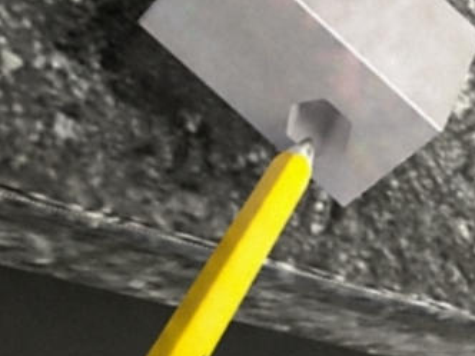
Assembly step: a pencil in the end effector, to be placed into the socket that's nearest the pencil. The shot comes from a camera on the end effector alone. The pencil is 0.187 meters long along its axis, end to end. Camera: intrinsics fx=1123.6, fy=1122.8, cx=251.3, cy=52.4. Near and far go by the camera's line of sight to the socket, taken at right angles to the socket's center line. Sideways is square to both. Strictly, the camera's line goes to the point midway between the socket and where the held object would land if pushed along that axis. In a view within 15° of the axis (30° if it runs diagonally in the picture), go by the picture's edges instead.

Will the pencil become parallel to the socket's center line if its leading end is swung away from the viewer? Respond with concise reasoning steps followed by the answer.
If it were straight, the pencil would be seen about 39° from end-on
It's seen about 34° from end-on
Its rear end leans 39 - 34 = 5° toward the viewer, so its leading end points away from the viewer
So: No
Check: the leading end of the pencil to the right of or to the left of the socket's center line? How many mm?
0.3 mm left
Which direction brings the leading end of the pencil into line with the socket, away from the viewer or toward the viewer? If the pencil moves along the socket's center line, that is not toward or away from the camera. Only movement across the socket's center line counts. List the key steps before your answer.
Leading end at (309, 140), socket at (318, 128)
Gap along the axis ≈ 2.1 mm
Pushed straight in, it lands at (313, 134)
Its miss has a component of 8.2 px away from the viewer
Scale that way ≈ 4.15 px/mm
Offset = 8.2 / 4.15 = 2.0 mm
So: Toward
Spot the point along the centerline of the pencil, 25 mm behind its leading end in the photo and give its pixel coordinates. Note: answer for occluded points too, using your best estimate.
(265, 212)
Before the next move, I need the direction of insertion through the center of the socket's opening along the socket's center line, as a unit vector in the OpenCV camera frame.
[0.36, -0.49, 0.80]
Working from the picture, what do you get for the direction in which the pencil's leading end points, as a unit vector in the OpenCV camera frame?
[0.34, -0.42, 0.84]
